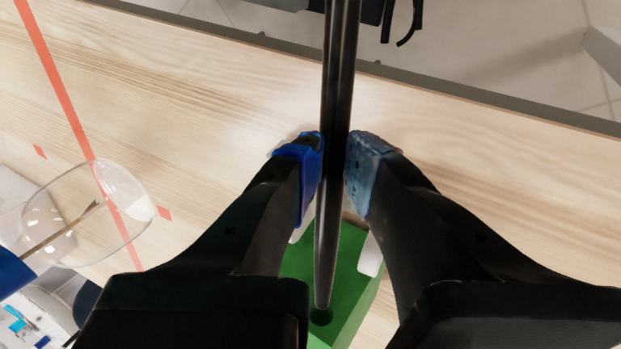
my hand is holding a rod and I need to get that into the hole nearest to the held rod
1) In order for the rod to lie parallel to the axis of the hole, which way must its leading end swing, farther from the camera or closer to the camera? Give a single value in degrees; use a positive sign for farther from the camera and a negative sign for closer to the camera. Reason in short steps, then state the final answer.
If it were straight, the rod would be seen about 29° from end-on
It's seen about 41° from end-on
Its rear end leans 41 - 29 = 12° farther from the camera, so its leading end points closer to the camera
So: 12

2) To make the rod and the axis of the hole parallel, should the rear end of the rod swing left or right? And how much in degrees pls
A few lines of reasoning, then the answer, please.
Leading end at (321, 306)
50 mm back along its center line: (327, 224)
If it were straight, that would be at (328, 241)
The difference has a component of 2.4 px left
At about 2.37 px/mm, that's 2.4 / 2.37 = 1.0 mm
Its rear end leans asin(1.0 / 50) = 1° that way, so its leading end points right
So: Right, 1°
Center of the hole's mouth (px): (320, 313)
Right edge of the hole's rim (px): (333, 315)
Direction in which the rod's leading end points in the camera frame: [-0.03, 0.90, 0.43]
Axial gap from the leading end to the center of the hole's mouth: 7.6 mm
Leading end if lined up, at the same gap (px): (321, 305)
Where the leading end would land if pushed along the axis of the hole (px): (321, 314)
